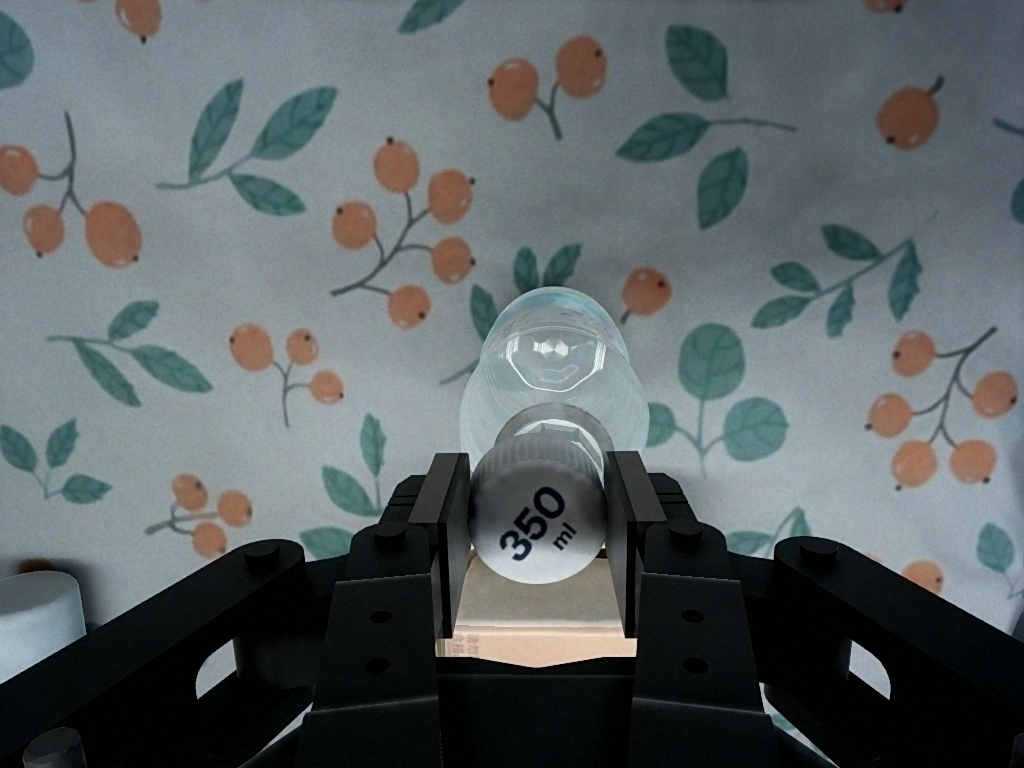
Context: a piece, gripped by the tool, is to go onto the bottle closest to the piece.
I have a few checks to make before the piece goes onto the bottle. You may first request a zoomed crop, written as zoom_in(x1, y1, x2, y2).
zoom_in(410, 370, 620, 580)
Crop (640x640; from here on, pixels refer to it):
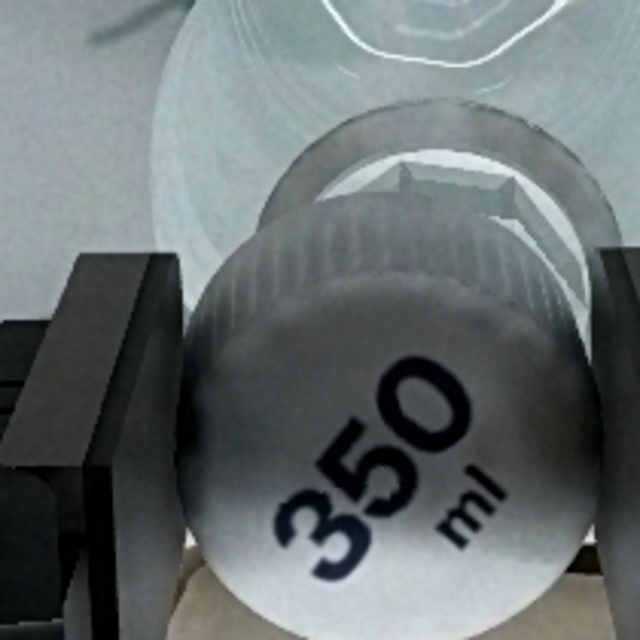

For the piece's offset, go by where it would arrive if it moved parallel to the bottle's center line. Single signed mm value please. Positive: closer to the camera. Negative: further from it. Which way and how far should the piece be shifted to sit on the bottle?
-2.9

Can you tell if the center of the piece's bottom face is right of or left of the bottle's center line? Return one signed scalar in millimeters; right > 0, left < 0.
-4.1

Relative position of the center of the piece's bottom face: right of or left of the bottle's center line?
Left

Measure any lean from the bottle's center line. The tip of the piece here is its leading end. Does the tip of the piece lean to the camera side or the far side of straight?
It leans to the camera side, by 4°.

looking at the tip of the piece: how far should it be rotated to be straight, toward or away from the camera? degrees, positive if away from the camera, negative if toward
+4°

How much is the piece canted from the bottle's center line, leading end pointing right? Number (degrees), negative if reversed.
-5
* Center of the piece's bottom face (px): (381, 374)
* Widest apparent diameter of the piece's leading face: 402 px
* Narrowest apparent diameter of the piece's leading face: 359 px
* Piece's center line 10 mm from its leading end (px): (389, 442)
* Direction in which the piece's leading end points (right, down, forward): [-0.02, -0.32, 0.95]
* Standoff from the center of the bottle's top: 13.1 mm
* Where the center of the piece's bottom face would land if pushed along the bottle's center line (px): (385, 309)
